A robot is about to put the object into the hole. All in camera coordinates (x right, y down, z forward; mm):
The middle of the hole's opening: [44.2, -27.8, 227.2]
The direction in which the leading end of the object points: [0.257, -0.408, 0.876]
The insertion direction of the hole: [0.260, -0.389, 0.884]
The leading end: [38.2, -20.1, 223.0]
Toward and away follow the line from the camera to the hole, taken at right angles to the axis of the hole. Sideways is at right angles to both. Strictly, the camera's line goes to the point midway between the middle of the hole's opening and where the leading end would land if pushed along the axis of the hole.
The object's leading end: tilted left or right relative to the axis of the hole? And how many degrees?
0°
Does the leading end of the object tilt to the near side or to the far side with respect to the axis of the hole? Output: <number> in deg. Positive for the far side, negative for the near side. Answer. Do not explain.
-1
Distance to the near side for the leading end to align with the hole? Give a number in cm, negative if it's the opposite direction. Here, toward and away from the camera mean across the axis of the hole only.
0.62
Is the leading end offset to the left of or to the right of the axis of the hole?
Left
